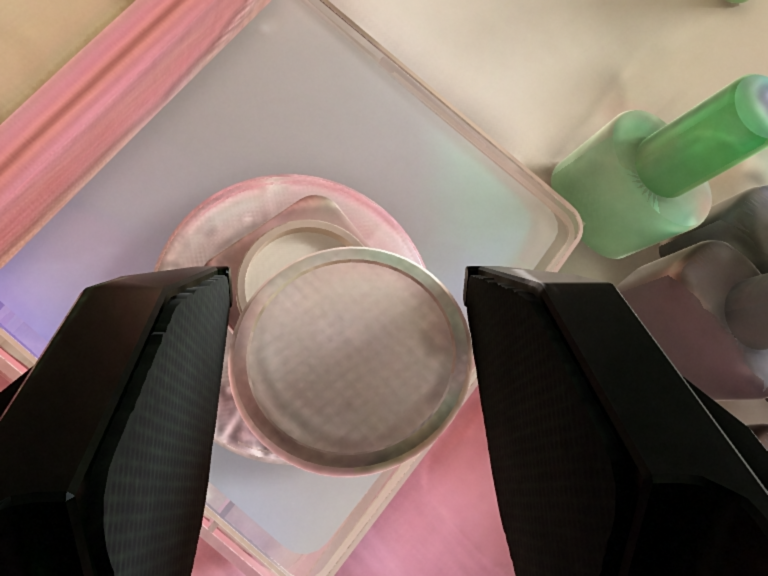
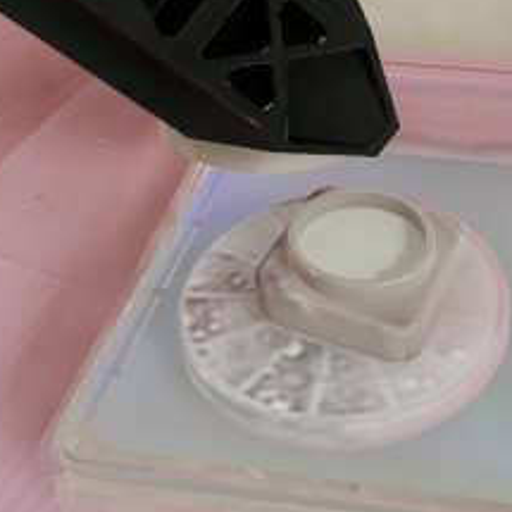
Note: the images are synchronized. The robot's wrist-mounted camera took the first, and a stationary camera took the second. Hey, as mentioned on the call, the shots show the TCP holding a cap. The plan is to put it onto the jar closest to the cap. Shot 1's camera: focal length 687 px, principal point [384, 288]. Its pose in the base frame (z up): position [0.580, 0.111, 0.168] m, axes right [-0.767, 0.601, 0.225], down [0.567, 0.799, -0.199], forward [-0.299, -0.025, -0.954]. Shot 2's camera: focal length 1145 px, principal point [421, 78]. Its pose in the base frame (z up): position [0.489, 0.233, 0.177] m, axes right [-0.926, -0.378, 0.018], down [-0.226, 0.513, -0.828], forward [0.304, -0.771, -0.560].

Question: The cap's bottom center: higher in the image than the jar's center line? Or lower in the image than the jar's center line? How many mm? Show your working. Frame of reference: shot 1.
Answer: Bottom at [351, 364], jar at [309, 284]
Gap along the axis ≈ 30.5 mm
Pushed straight on, it lands at [320, 380]
Its miss has a component of 96.1 px toward the bottom of the picture
Scale that way ≈ 5.51 px/mm
Offset = 96.1 / 5.51 = 17.4 mm
Answer: lower, 17.4 mm
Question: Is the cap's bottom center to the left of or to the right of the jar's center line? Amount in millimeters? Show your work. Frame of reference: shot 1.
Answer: Bottom at [351, 364], jar at [309, 284]
Gap along the axis ≈ 30.5 mm
Pushed straight on, it lands at [320, 380]
Its miss has a component of 13.6 px to the right
Scale that way ≈ 5.54 px/mm
Offset = 13.6 / 5.54 = 2.5 mm
Answer: right, 2.5 mm
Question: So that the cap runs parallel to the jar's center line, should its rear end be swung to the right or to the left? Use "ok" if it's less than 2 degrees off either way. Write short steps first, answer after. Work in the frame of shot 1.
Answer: Bottom at [351, 364]
10 mm back along its center line: [353, 345]
If it were straight, that would be at [366, 357]
The difference has a component of 12.2 px to the left
At about 8.07 px/mm, that's 12.2 / 8.07 = 1.5 mm
Its rear end leans asin(1.5 / 10) = 9° that way, so its bottom points to the right
Answer: right
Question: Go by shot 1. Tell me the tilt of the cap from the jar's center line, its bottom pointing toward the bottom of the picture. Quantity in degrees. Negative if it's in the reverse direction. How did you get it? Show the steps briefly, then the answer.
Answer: Bottom at [351, 364]
10 mm back along its center line: [353, 345]
If it were straight, that would be at [366, 357]
The difference has a component of 11.8 px toward the top of the picture
At about 8.19 px/mm, that's 11.8 / 8.19 = 1.4 mm
Its rear end leans asin(1.4 / 10) = 8° that way, so its bottom points toward the bottom of the picture
Answer: 8
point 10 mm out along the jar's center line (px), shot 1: [316, 271]
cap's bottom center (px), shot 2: [263, 126]
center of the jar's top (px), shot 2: [362, 233]
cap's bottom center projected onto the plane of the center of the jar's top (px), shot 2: [274, 276]
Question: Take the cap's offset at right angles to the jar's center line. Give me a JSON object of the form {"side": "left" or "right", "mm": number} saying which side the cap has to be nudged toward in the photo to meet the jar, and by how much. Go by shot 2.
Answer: {"side": "right", "mm": 15.0}
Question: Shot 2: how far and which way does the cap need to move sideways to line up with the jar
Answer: 15.0 mm right
